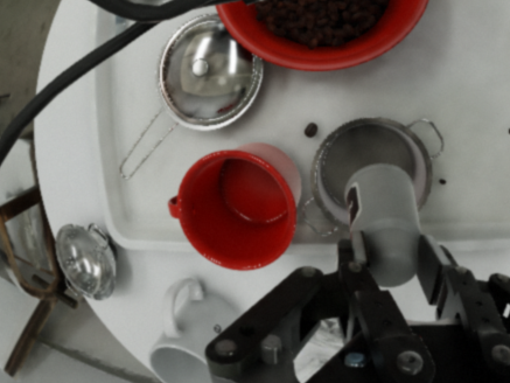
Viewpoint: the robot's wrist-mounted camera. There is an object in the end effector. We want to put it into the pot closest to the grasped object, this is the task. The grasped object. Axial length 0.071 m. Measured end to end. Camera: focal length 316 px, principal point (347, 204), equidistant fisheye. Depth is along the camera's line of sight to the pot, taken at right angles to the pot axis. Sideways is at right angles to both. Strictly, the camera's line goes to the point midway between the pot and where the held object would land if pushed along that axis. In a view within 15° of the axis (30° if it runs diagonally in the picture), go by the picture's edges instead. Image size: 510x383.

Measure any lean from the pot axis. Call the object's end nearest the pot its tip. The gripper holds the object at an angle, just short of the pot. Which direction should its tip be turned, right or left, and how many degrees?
Left, 9 degrees

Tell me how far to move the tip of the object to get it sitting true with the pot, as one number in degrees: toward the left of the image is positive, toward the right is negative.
9°

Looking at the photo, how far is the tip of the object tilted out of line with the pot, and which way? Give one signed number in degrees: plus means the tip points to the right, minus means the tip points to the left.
9°

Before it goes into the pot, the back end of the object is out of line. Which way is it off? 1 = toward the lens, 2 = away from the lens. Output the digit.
2
